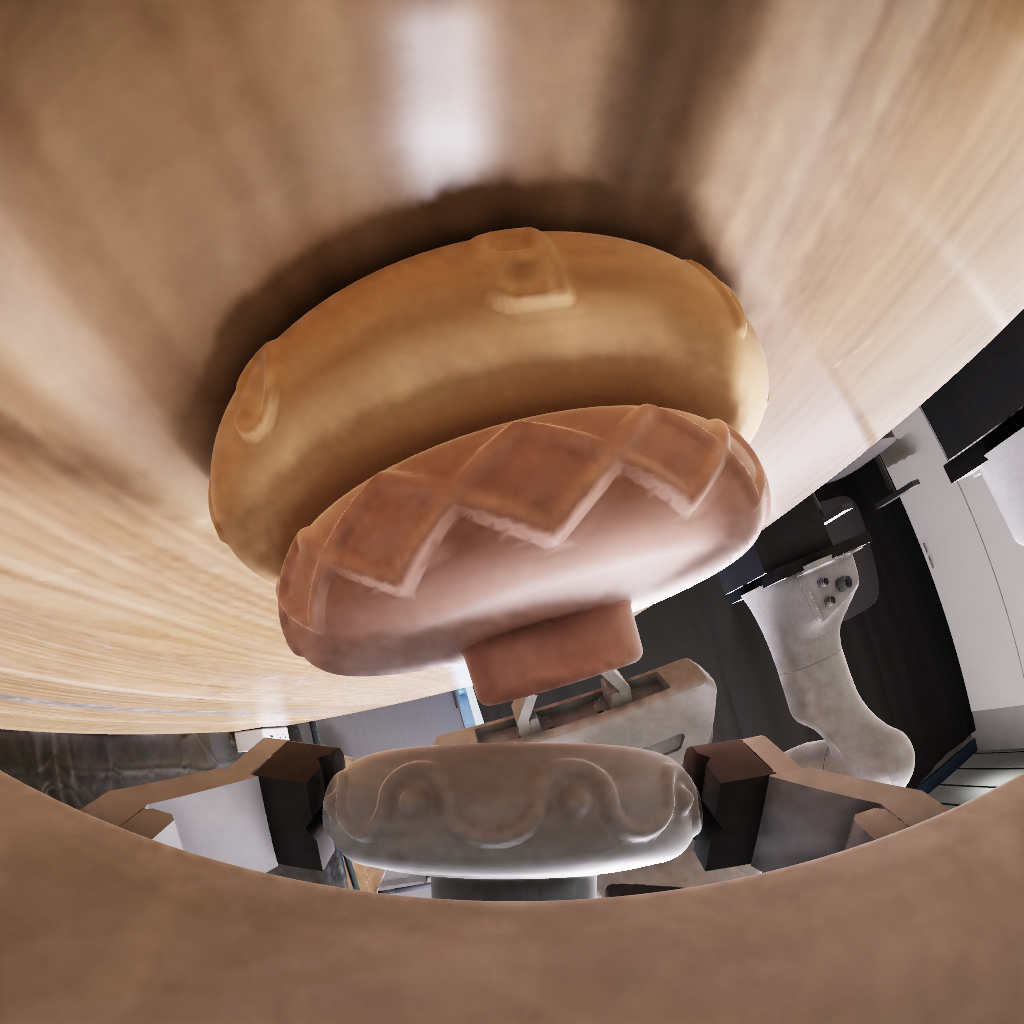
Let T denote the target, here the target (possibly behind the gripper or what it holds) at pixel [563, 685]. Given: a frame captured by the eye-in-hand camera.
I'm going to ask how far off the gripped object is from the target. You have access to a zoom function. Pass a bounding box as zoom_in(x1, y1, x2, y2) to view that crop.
zoom_in(300, 530, 770, 1000)
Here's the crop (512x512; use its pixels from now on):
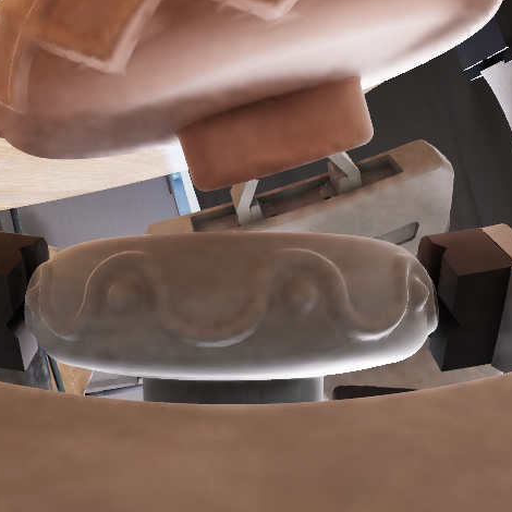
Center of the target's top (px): (287, 169)
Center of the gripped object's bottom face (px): (231, 267)
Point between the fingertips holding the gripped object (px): (233, 278)
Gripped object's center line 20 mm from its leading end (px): (233, 390)
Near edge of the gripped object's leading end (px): (224, 225)
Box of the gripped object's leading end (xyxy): [53, 224, 408, 289]
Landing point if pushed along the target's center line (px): (209, 190)
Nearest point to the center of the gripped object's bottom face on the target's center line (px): (313, 256)
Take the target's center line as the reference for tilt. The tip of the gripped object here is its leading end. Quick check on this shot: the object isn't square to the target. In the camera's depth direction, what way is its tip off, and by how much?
Away from the camera, 20°
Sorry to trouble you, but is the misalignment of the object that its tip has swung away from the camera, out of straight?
Yes
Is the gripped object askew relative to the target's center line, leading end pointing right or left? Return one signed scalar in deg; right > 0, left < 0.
14
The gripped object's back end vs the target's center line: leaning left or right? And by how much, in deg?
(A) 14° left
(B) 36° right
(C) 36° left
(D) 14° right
A
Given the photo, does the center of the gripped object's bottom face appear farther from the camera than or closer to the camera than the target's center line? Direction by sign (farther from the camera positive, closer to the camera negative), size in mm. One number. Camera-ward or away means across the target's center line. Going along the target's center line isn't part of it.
12
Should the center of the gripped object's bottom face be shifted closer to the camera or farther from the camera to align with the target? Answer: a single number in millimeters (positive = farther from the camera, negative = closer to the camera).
-12
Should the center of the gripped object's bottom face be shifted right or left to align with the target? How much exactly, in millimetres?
Right, 12 mm
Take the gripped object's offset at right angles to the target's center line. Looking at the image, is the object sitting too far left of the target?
Yes
